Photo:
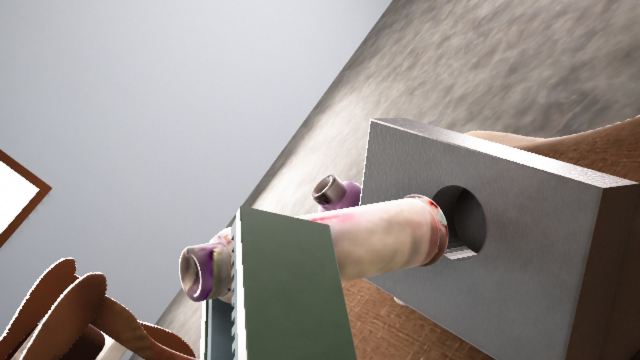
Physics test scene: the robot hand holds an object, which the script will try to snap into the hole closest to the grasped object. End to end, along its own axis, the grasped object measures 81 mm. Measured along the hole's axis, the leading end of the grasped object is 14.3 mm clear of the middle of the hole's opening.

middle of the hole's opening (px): (455, 222)
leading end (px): (421, 230)
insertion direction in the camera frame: [0.81, -0.06, 0.58]
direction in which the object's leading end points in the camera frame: [0.80, -0.07, 0.60]
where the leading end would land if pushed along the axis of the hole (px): (452, 225)
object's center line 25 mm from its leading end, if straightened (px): (360, 239)
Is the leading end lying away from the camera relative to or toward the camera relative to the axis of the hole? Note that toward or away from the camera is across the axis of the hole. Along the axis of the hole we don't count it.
away
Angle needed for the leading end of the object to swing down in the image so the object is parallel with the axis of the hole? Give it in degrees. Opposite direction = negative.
+1
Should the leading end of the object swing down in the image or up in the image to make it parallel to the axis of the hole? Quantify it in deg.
1° down
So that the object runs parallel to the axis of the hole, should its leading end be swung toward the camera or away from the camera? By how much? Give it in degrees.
1° toward
